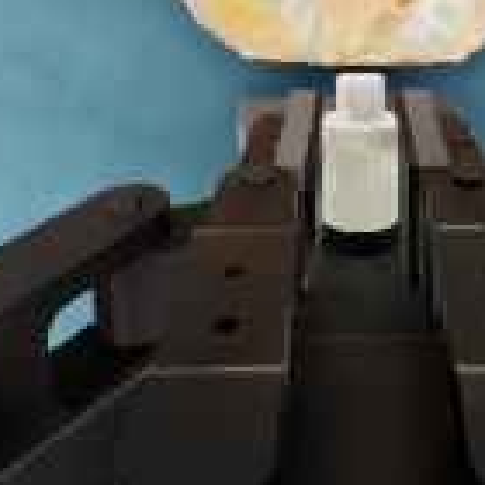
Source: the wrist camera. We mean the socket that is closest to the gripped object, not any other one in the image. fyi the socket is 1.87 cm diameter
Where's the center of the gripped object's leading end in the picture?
x=359, y=219
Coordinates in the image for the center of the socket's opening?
x=357, y=230
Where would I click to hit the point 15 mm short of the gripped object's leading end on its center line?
x=360, y=143
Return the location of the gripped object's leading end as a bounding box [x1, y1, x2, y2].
[321, 207, 397, 233]
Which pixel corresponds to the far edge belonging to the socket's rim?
x=357, y=204
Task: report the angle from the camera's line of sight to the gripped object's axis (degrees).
71
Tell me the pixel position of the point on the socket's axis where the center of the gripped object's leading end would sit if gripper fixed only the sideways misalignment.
x=357, y=213
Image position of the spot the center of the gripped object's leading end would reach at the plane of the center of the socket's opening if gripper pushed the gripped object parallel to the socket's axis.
x=359, y=236
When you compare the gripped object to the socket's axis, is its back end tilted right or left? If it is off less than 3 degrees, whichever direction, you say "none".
none
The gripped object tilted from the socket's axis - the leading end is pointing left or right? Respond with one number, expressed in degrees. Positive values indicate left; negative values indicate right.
-1
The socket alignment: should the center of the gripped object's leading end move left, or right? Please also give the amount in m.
0.000 m
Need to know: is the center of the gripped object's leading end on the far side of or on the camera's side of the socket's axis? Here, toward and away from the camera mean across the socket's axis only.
Camera's side
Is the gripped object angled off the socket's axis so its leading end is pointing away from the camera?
No
